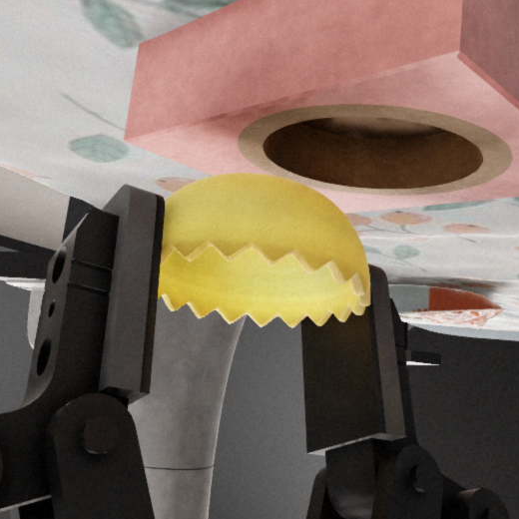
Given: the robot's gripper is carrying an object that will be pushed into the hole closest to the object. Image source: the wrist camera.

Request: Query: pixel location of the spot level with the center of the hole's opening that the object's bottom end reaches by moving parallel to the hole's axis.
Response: (264, 140)

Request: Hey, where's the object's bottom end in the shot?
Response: (257, 198)

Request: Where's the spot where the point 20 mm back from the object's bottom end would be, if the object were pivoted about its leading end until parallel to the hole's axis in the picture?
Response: (246, 294)

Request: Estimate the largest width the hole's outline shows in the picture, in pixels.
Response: 219 px

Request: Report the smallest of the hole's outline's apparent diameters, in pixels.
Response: 71 px

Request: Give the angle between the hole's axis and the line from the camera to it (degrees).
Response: 71.2°

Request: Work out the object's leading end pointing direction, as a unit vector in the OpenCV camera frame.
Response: [0.10, -0.93, 0.35]

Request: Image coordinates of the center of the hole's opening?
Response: (369, 158)

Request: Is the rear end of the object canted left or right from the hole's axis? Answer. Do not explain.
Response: Right

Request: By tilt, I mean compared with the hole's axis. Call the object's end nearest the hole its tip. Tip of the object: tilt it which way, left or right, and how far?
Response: 1.6° to the right

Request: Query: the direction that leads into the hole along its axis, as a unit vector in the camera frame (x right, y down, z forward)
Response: [0.12, -0.97, 0.19]

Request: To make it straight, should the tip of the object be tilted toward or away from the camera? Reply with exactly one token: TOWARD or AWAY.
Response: TOWARD

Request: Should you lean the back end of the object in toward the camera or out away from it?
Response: away

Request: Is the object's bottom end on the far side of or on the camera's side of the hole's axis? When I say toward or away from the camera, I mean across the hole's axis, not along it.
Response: Camera's side

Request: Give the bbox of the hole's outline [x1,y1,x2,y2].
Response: [263, 116, 482, 189]

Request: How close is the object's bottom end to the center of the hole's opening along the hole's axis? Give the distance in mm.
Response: 12.7 mm
